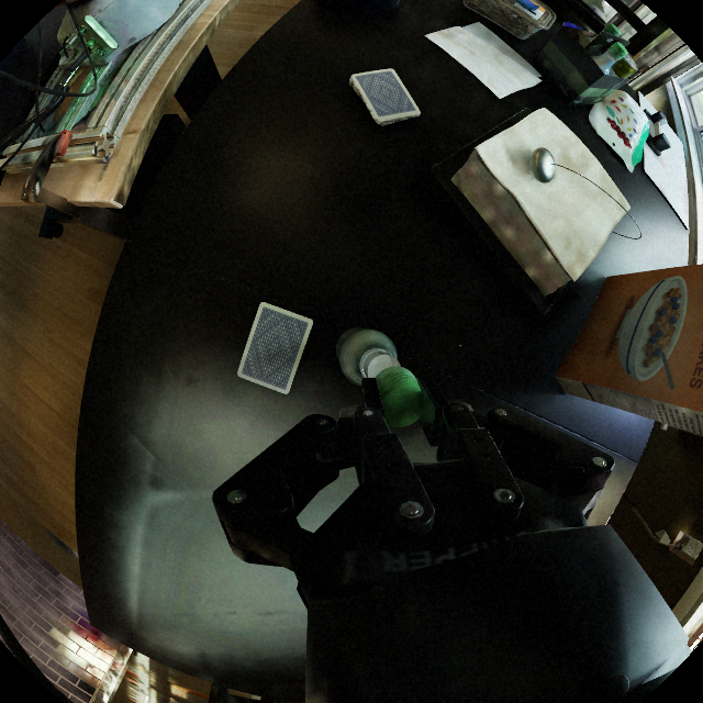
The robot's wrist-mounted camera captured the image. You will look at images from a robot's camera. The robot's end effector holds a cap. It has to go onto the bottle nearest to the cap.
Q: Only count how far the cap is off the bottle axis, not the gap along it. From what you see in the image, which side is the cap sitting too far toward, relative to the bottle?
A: The right

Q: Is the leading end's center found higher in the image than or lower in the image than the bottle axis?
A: Lower

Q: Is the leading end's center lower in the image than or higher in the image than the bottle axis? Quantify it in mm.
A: Lower, 6.0 mm

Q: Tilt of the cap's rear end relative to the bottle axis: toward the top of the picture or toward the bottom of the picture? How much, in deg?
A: Down, 18°

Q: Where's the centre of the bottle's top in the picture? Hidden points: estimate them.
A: x=384, y=371

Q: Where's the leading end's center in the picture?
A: x=394, y=386

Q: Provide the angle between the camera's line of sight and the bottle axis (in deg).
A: 14°

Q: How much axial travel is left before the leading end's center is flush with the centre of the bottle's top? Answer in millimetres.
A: Can't tell exactly when looking along the axis: roughly 9 to 28 mm. A side view would help.

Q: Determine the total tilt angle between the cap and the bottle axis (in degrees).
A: 18°

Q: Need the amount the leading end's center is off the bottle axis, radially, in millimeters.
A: 6.6 mm
